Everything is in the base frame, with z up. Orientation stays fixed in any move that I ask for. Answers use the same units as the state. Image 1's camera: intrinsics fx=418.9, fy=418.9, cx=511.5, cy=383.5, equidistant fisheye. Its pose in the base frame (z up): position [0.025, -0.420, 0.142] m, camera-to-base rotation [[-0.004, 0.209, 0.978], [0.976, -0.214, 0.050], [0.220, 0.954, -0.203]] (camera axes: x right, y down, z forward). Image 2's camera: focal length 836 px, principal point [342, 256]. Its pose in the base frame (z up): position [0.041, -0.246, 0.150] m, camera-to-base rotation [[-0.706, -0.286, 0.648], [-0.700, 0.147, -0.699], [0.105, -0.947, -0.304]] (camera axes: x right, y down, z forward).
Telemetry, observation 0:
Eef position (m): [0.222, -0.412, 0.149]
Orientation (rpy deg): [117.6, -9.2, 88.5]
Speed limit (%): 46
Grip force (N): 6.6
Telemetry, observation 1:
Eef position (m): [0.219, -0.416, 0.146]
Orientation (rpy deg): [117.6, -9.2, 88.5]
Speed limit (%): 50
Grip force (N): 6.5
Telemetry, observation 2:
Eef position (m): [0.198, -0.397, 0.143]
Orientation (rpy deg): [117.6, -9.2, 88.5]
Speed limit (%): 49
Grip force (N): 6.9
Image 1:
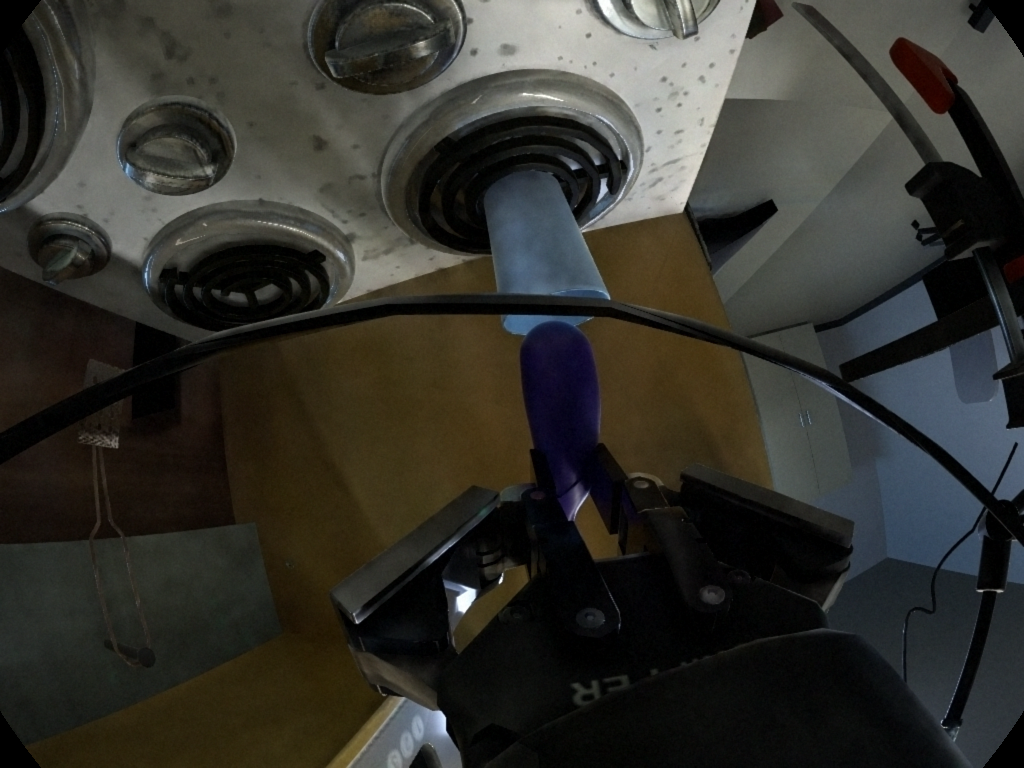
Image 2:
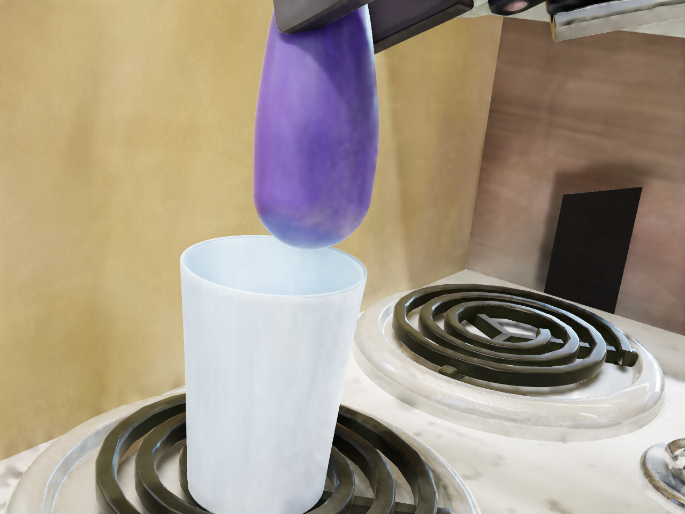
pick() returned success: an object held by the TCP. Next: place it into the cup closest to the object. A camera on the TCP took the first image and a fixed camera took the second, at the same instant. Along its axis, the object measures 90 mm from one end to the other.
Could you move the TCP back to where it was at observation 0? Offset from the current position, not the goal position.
[0.024, -0.015, 0.006]
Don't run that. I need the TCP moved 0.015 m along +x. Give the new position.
[0.213, -0.397, 0.143]
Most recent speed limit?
49%
